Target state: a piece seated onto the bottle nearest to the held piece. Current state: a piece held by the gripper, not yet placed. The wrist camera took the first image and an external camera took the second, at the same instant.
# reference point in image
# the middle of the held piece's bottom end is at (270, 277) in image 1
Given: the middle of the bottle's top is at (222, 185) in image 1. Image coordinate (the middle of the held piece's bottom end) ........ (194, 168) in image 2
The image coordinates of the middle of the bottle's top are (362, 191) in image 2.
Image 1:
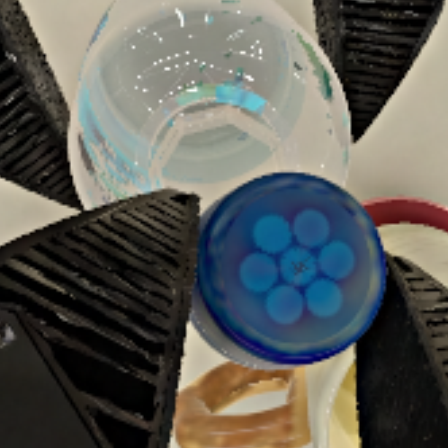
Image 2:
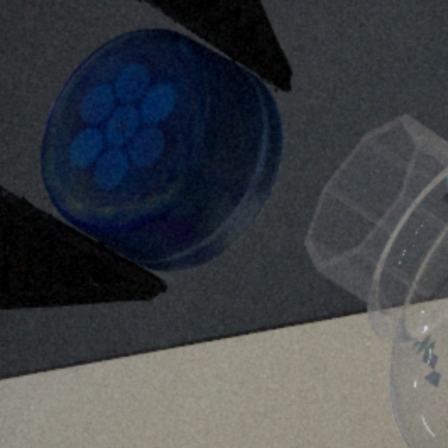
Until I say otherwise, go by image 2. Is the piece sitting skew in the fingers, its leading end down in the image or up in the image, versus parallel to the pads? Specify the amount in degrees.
0°

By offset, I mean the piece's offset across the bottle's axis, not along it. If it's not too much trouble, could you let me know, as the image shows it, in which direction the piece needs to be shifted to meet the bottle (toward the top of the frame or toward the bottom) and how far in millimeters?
Toward the top of the frame, 10 mm

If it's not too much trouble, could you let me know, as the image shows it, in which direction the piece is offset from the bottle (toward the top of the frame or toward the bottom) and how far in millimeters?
Toward the bottom of the frame, 10 mm

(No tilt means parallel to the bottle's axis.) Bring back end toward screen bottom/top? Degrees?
Toward screen top, 2°

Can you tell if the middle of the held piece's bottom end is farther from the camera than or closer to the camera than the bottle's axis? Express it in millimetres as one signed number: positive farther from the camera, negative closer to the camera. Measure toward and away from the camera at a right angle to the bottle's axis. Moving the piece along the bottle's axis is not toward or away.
+8

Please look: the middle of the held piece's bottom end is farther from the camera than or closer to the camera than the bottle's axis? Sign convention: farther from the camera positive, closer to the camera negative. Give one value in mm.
+8

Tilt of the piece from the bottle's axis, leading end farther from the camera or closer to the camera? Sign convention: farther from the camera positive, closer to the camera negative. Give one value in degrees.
+25
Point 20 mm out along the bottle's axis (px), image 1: (228, 212)
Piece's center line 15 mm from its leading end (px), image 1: (295, 267)
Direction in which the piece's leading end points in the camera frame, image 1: [-0.36, 0.11, 0.93]
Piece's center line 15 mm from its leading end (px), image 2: (128, 129)
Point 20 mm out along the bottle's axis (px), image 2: (252, 118)
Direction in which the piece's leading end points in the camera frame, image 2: [0.52, 0.35, 0.78]
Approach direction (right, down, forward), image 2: [0.74, 0.52, 0.43]
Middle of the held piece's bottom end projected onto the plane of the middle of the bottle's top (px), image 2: (303, 238)
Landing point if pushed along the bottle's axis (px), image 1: (260, 244)

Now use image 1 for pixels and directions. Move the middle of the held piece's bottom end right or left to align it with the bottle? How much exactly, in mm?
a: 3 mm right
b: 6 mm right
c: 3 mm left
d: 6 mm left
d
